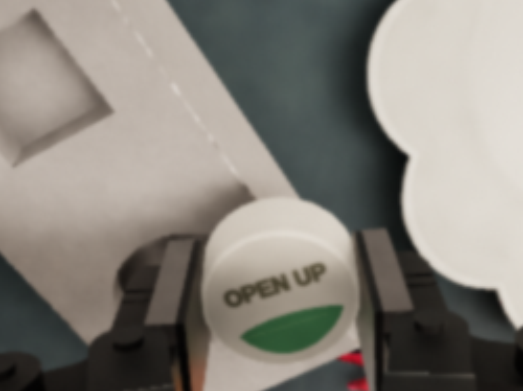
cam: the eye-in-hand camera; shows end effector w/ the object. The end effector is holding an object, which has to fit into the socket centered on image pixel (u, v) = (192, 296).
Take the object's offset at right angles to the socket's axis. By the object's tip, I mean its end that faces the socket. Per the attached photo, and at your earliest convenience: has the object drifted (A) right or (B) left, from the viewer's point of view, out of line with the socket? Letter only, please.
A
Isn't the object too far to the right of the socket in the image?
Yes
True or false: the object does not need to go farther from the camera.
False
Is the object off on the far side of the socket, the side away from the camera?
No
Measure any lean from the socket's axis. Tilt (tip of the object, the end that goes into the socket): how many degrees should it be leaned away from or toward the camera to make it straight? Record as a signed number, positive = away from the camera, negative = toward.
-6.7°
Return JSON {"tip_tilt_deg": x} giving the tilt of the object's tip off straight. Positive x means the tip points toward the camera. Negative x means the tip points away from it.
{"tip_tilt_deg": -6.7}
